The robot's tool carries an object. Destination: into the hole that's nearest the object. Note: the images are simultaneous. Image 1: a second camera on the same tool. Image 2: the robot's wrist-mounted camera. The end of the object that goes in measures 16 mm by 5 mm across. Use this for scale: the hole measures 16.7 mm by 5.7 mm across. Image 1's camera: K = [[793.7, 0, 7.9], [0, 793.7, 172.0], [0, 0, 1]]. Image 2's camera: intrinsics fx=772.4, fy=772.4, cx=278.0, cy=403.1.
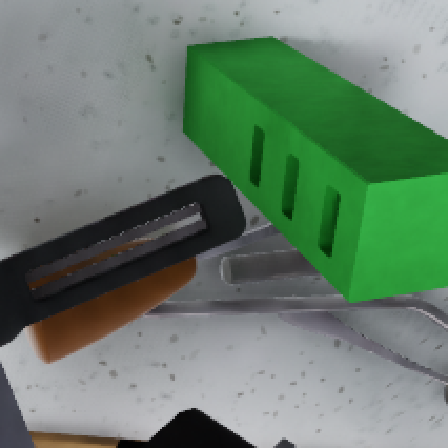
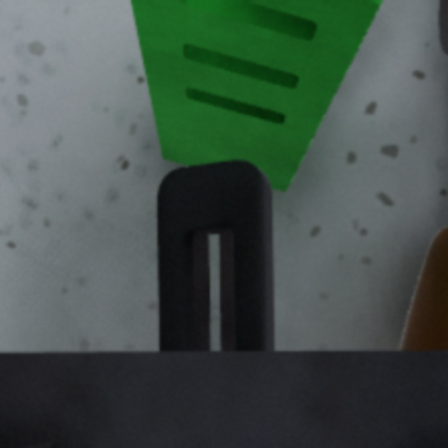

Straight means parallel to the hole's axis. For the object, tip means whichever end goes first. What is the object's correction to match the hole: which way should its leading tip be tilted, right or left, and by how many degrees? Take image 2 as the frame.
Right, 14 degrees
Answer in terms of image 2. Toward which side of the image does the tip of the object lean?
Left
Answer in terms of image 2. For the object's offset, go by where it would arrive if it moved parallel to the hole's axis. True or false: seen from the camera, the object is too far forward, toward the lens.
True
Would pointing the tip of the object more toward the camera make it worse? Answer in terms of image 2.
No
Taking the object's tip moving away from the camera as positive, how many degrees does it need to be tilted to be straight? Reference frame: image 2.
-4°
